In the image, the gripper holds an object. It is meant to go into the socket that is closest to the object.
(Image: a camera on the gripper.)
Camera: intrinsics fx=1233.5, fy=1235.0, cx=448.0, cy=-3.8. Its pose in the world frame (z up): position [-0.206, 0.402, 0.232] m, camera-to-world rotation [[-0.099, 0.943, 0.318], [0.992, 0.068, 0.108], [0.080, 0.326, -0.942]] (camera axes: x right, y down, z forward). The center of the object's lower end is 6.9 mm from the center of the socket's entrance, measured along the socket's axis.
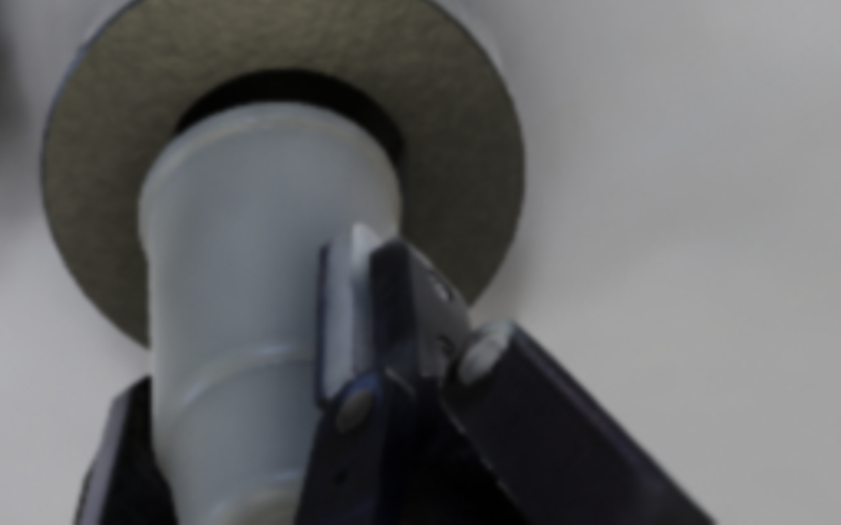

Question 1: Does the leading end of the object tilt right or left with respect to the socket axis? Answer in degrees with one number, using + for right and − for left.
-7
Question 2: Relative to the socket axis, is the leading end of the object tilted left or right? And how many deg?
7 degrees left
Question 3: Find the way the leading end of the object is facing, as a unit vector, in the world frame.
[-0.19, -0.11, -0.98]
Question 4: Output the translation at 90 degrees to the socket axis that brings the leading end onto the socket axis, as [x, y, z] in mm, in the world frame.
[-0.2, 2.5, 0.0]
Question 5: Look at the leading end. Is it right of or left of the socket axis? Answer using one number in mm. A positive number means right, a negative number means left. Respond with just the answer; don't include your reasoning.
-2.5
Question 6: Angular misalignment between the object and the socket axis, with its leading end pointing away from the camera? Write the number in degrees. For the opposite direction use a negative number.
-11
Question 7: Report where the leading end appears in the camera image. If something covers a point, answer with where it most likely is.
(271, 203)
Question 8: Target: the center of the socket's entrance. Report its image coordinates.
(287, 185)
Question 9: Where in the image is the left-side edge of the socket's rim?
(158, 174)
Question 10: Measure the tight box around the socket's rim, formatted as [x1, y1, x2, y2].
[158, 68, 412, 294]
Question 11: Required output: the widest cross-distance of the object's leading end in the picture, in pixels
258
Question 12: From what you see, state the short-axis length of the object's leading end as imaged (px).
198
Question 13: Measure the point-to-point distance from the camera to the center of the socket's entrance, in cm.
23.3 cm
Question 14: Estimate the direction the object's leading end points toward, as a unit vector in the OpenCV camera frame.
[-0.17, -0.50, 0.85]
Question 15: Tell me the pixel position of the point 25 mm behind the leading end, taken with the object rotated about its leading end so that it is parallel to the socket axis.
(262, 279)
